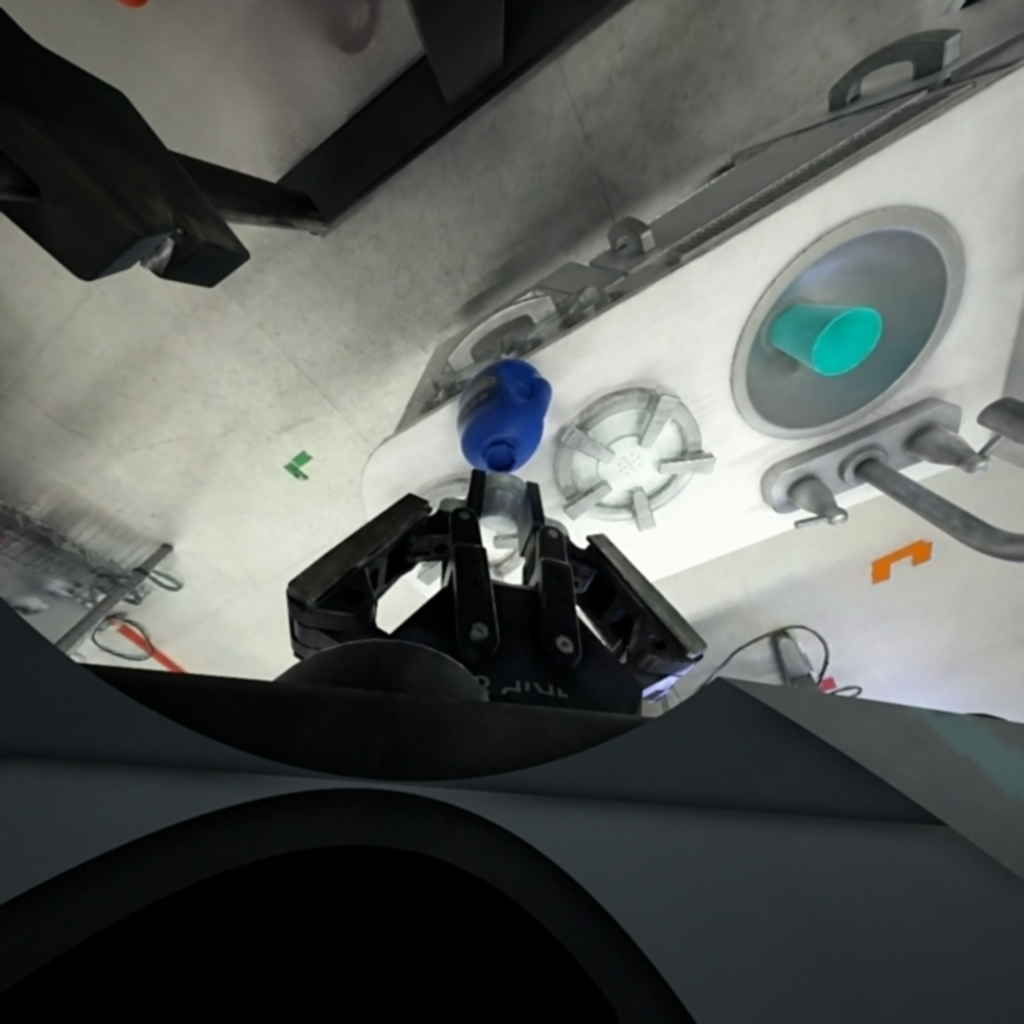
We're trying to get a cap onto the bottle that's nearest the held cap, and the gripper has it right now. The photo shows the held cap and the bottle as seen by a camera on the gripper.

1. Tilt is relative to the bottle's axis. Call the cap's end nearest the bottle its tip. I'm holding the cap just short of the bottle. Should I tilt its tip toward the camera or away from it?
Away from the camera.
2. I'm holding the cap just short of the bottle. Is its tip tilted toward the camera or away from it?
Toward the camera.
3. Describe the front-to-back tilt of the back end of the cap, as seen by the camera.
Leaning away from the camera
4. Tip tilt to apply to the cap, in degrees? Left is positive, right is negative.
+8.1°
